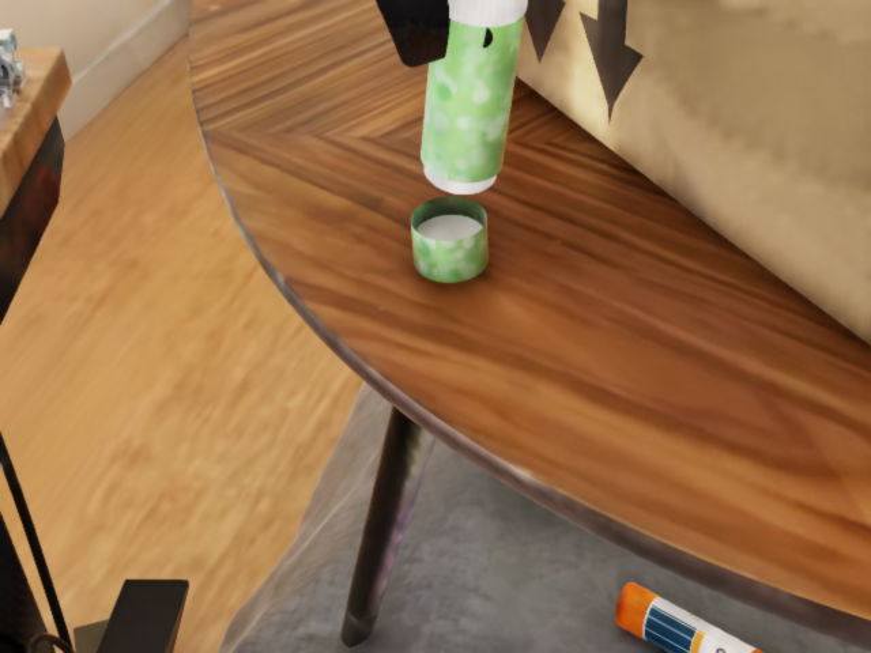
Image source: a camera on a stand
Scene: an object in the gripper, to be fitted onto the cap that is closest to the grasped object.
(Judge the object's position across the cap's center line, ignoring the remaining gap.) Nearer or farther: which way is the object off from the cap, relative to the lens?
Nearer
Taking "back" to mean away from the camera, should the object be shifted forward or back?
back
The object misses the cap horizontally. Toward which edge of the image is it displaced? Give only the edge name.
right
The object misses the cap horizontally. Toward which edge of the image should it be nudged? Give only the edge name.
left
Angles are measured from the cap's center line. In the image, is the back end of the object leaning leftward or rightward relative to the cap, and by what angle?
Rightward, 7°
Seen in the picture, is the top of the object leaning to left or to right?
right
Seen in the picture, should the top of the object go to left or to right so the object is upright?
left
